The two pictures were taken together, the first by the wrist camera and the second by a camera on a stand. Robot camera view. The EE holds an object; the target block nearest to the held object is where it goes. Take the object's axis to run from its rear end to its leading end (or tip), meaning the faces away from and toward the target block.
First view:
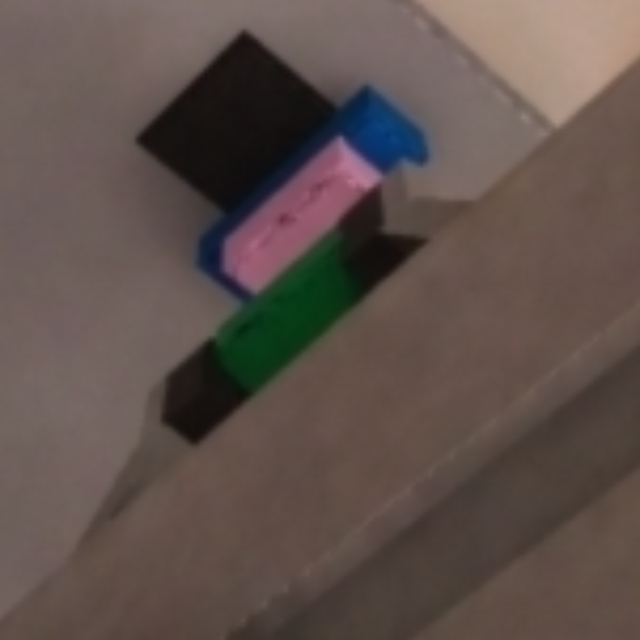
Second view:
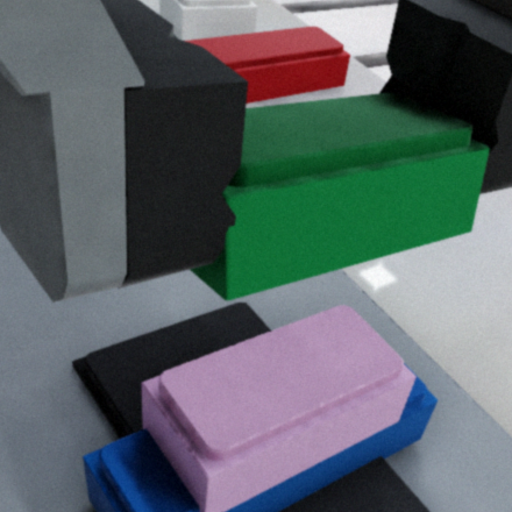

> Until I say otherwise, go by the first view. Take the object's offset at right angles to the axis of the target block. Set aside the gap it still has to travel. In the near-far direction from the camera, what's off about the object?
It's too near the camera.
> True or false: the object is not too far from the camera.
True
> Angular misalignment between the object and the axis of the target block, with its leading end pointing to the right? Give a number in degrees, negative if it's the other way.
6
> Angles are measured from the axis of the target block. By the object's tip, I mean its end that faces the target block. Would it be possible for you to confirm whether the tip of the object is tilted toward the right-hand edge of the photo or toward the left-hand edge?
It is tilted toward the right-hand edge.
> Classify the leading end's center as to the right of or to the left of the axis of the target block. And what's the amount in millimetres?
0.2 mm right
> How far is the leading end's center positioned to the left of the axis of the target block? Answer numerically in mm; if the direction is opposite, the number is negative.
-0.2
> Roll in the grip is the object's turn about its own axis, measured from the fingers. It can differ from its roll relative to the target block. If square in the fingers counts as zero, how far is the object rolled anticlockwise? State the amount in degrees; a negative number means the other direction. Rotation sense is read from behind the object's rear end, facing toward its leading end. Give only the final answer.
-1
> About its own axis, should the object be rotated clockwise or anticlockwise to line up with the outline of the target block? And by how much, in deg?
1 degree anticlockwise
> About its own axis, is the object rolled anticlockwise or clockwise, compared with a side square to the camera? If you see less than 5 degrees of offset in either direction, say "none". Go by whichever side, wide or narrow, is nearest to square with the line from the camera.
Clockwise
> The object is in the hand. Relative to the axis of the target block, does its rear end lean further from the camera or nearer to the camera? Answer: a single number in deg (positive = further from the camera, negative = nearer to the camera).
-11
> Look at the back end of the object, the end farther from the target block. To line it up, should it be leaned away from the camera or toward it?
Away
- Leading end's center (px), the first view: (317,302)
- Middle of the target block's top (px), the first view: (312,248)
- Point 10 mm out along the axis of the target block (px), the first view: (314,280)
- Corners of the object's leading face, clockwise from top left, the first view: (218,327), (352,208), (420,276), (283,391)
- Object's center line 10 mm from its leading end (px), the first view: (312,330)
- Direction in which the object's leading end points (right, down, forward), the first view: [0.15, -0.27, 0.95]
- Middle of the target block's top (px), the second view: (288,368)
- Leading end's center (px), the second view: (318,231)
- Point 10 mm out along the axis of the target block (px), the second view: (300,310)
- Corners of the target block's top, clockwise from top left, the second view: (152,372), (347,300), (411,365), (213,457)
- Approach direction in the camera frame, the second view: [-0.20, 0.67, 0.72]
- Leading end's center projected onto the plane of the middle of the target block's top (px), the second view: (293,355)
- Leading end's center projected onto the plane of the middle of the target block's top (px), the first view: (313,237)
